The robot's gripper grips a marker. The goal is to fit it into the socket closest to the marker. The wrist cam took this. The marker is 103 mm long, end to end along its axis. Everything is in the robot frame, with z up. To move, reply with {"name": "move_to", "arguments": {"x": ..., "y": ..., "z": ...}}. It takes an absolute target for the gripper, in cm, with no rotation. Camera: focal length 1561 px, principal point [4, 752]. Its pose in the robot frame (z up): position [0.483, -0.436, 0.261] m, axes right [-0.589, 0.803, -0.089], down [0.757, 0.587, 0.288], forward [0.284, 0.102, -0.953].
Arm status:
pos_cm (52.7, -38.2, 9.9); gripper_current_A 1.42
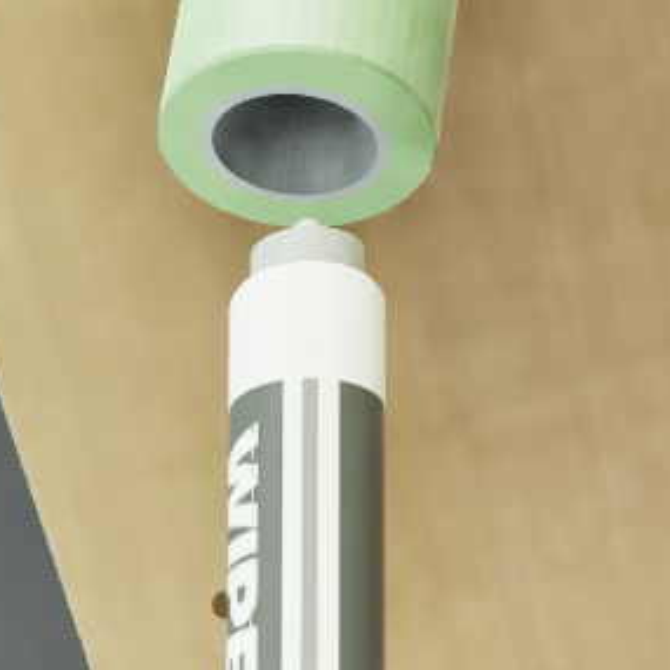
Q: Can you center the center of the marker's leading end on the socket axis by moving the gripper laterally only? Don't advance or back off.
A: {"name": "move_to", "arguments": {"x": 53.1, "y": -38.3, "z": 9.4}}

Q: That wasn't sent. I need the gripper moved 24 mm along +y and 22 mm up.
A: {"name": "move_to", "arguments": {"x": 52.7, "y": -35.8, "z": 12.1}}
